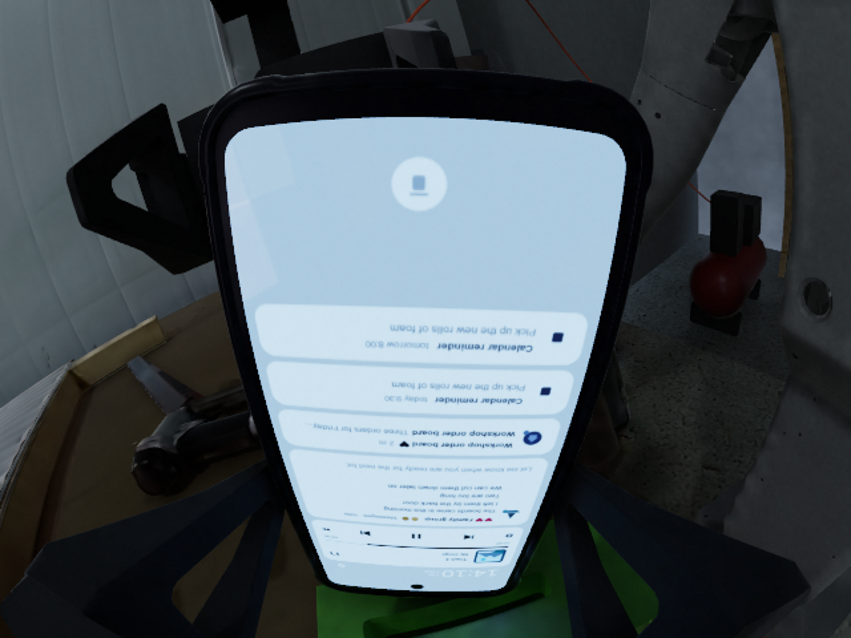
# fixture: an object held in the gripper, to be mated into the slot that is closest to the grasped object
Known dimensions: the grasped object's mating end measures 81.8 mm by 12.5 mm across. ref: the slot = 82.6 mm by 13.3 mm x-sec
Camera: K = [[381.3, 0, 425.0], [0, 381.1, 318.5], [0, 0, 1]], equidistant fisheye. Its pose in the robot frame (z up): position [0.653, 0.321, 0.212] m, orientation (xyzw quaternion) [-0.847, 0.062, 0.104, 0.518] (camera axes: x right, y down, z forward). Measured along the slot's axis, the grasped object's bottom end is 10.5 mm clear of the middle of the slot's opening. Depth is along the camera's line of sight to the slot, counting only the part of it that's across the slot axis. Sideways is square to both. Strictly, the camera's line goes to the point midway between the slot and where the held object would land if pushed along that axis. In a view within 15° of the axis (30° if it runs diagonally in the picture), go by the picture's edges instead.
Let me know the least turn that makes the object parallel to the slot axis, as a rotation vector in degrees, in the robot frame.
[0, -15, 0]
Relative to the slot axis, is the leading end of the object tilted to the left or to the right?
left
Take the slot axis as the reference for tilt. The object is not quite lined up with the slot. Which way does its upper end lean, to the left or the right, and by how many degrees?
To the right, 13°
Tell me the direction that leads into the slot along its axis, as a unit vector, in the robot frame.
[0.00, 0.00, -1.00]
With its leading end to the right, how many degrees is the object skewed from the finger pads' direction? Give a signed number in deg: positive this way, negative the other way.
0
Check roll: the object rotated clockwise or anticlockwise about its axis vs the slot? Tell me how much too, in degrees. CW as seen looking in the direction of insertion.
13 degrees clockwise
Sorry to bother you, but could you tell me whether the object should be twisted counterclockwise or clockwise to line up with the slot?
Counterclockwise
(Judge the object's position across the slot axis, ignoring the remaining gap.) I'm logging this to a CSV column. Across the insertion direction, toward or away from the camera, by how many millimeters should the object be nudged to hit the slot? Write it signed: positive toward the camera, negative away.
16
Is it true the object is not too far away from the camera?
No
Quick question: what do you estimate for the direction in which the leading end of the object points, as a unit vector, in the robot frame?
[-0.26, 0.00, -0.97]
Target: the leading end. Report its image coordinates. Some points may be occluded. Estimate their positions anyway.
(417, 587)
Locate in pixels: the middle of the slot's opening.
(455, 612)
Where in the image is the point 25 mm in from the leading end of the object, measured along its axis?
(417, 563)
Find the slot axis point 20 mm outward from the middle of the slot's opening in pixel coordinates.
(445, 598)
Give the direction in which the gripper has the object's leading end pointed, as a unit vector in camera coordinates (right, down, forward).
[-0.02, 0.89, 0.45]
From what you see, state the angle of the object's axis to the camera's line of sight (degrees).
23
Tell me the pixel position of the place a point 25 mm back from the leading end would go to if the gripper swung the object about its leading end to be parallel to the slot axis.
(400, 564)
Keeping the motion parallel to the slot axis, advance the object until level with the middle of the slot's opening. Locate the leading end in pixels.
(423, 595)
